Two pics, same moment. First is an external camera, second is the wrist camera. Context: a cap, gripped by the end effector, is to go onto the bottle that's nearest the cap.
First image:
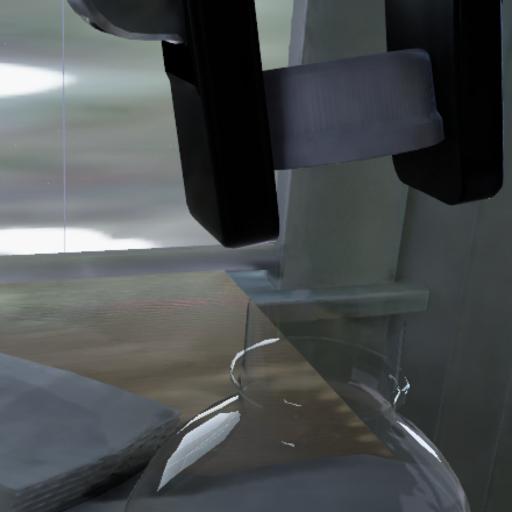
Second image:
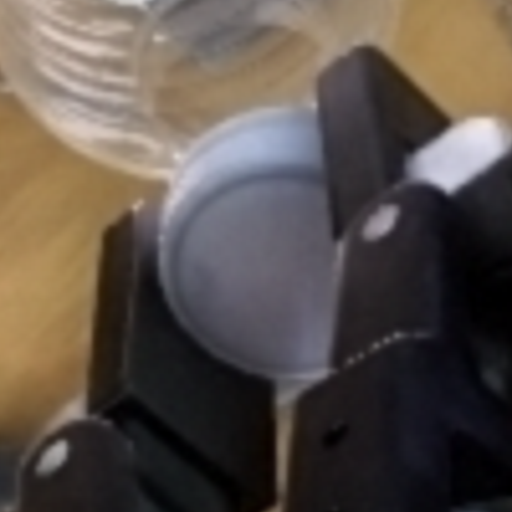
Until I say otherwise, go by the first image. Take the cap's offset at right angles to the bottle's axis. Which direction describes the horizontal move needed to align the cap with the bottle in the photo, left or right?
Right
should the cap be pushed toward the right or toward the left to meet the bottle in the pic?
toward the right
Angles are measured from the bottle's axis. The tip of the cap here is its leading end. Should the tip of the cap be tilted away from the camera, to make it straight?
Yes
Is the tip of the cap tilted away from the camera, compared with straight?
No
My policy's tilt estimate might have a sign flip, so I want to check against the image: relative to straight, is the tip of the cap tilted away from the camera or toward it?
The tip is tilted toward the camera.
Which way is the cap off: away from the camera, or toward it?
toward
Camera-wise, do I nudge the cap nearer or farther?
farther
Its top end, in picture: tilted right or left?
left
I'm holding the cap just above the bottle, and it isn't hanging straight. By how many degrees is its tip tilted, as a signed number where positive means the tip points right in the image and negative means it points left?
14°
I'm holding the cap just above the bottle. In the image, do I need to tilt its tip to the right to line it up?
No
